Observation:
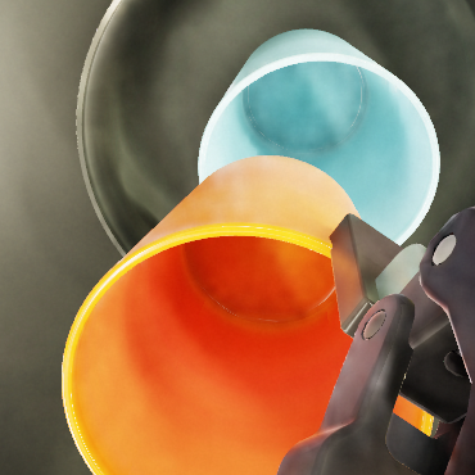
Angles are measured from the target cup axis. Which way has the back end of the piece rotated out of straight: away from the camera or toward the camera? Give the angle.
Toward the camera, 4°

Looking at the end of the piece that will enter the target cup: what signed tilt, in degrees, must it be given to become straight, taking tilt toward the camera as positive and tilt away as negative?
4°

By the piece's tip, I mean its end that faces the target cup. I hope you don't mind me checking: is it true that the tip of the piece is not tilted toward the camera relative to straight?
Yes

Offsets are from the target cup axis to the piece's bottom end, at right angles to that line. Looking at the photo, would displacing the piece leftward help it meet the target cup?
No

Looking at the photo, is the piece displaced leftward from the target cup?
Yes

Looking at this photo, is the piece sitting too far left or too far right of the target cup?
It's sitting too far left.

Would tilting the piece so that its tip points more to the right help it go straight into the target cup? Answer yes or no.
no

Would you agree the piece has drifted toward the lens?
No

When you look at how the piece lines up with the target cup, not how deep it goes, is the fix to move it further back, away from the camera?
No

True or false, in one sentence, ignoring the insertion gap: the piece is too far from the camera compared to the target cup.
True, it is too far from the camera.
